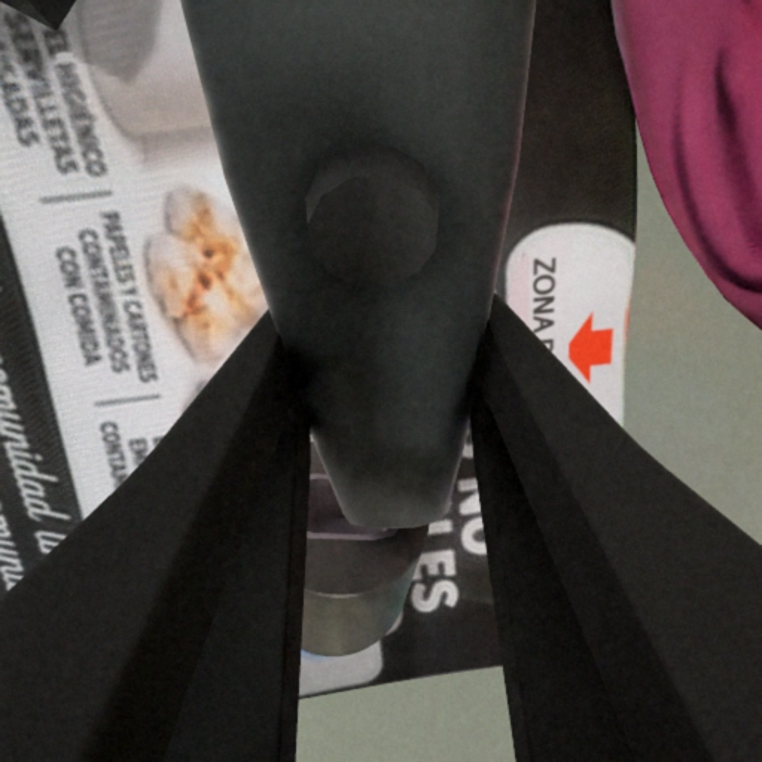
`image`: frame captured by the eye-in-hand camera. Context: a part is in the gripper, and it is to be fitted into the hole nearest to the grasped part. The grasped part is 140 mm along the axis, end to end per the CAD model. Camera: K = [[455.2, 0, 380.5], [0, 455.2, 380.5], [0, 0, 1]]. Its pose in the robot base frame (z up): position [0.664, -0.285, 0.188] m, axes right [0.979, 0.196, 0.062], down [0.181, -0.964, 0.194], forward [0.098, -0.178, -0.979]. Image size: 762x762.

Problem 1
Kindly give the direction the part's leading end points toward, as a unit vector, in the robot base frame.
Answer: [0.23, -0.71, -0.66]

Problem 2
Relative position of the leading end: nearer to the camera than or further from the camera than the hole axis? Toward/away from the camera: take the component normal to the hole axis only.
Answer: Nearer

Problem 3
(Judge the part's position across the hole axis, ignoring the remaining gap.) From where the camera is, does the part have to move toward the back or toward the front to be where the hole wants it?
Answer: back

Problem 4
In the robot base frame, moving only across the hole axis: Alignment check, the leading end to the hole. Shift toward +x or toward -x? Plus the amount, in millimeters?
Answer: -x, 13 mm

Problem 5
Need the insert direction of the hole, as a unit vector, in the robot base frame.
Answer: [0.10, -0.84, -0.54]

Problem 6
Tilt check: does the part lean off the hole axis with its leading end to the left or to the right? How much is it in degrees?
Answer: Right, 7°

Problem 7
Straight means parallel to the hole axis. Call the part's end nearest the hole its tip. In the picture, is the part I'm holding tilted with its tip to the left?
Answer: No

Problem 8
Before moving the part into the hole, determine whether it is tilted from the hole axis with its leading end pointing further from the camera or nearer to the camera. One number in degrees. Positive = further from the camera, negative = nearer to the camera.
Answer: 10

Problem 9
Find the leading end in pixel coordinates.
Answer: [395, 508]

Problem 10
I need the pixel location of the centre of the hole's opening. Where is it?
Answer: [342, 505]

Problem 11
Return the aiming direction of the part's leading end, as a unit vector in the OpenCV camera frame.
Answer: [0.05, 0.60, 0.80]

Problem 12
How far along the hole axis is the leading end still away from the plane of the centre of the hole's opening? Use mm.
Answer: 5 mm

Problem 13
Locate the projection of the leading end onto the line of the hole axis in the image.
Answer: [343, 494]

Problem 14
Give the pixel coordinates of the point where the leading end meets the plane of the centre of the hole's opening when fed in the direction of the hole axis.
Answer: [393, 518]
